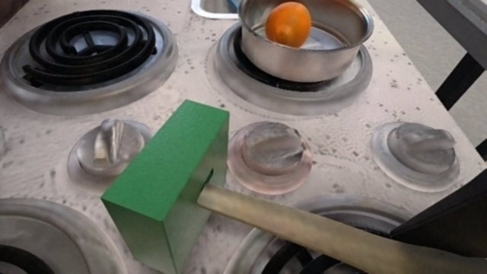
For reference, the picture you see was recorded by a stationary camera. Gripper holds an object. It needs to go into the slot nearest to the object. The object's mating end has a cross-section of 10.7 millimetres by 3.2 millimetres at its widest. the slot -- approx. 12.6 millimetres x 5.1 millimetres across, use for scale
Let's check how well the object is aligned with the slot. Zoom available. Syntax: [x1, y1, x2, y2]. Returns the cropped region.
[140, 120, 280, 260]
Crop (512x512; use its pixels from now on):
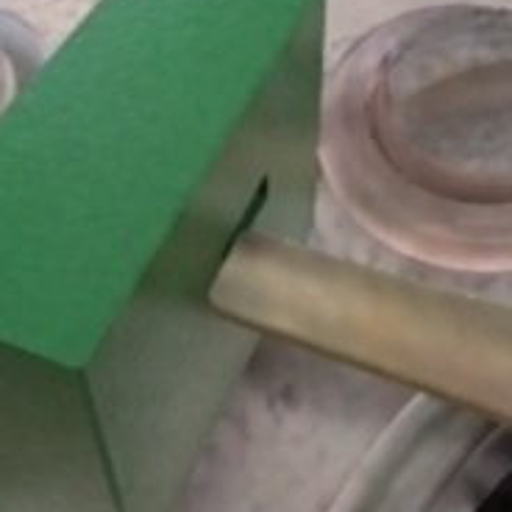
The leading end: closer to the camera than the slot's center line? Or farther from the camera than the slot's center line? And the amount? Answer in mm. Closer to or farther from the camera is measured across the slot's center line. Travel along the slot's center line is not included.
closer, 3.3 mm
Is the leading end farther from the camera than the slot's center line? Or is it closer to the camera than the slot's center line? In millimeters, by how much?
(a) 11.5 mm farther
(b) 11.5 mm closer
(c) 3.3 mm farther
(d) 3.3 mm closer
d
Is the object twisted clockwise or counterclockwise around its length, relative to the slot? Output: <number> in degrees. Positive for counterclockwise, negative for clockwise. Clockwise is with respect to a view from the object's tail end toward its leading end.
10
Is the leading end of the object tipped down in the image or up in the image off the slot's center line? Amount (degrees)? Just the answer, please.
0°
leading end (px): (225, 268)
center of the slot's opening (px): (246, 222)
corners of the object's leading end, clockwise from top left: (243, 224), (245, 236), (207, 313), (203, 302)
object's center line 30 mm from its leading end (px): (473, 358)
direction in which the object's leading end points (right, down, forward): [-0.94, -0.29, 0.20]
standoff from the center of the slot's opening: 0.5 mm
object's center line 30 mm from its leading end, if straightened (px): (474, 356)
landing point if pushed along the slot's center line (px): (221, 267)
